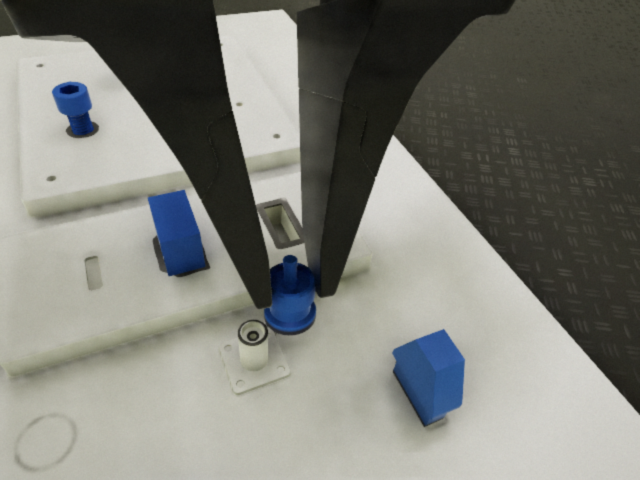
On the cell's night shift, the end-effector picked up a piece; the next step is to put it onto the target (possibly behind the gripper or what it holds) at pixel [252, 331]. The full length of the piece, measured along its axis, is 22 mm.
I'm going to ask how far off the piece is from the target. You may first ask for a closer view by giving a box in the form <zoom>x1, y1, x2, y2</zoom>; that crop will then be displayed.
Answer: <zoom>210, 220, 380, 390</zoom>
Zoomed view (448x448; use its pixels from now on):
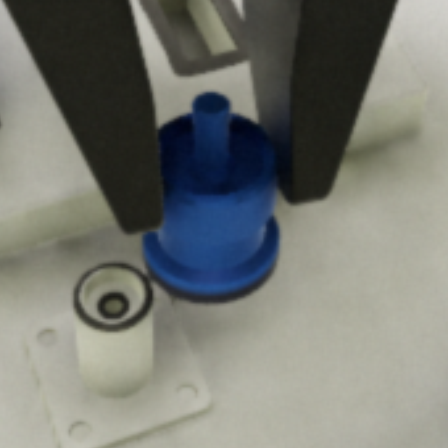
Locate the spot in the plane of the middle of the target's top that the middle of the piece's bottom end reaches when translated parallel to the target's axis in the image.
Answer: [210, 260]
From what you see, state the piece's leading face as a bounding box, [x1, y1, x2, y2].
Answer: [142, 200, 279, 307]
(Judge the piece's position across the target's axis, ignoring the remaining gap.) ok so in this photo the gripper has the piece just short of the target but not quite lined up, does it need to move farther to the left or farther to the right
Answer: farther to the left
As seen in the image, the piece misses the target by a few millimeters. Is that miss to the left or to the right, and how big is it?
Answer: To the right, 10.4 mm
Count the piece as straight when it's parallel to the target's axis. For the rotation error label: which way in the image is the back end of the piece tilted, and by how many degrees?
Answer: Left, 2°
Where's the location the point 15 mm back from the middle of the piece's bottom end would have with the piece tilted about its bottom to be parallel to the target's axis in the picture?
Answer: [215, 166]
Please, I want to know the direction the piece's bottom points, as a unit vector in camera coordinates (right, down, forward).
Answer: [-0.04, 0.75, 0.66]
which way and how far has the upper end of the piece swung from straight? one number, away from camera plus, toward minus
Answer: +6°
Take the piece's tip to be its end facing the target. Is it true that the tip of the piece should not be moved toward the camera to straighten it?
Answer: Yes
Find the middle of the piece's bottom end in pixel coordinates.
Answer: [211, 252]
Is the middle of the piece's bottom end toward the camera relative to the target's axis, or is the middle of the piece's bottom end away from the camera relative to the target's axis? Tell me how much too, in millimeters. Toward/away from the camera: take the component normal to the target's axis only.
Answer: 4.1 mm away
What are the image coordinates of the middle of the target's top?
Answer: [112, 294]
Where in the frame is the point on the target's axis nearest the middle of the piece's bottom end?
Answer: [112, 286]
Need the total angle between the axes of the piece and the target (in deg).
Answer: 6
